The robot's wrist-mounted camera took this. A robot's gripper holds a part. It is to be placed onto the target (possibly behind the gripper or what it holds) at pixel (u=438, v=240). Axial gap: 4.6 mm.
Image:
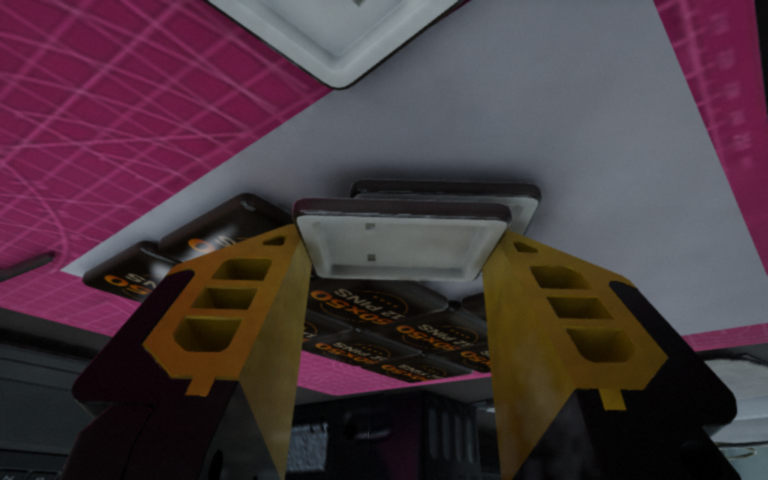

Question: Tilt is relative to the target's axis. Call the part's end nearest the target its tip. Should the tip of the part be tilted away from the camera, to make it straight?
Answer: Yes

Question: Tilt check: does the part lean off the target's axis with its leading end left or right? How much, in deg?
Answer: 0.0°

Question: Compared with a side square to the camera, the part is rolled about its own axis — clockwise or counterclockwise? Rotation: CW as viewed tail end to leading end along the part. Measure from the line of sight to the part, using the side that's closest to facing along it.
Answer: clockwise

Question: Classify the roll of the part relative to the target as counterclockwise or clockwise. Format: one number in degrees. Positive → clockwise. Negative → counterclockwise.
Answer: +0.9

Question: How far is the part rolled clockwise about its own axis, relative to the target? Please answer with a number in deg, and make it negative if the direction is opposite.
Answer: +0.9

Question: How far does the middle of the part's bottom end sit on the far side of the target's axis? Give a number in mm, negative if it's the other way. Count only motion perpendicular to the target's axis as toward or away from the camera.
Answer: -13.4

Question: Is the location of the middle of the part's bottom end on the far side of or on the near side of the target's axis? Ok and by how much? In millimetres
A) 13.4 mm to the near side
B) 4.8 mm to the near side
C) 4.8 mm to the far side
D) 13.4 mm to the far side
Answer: A
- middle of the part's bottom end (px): [398, 232]
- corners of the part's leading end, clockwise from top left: [299, 191], [505, 196], [470, 262], [321, 258]
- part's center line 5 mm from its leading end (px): [398, 249]
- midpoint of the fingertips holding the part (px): [397, 240]
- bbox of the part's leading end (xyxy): [299, 191, 505, 262]
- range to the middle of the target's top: 14.9 cm
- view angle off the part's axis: 68.0°
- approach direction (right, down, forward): [0.03, -0.88, 0.47]
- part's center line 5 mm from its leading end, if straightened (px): [398, 248]
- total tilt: 7.2°
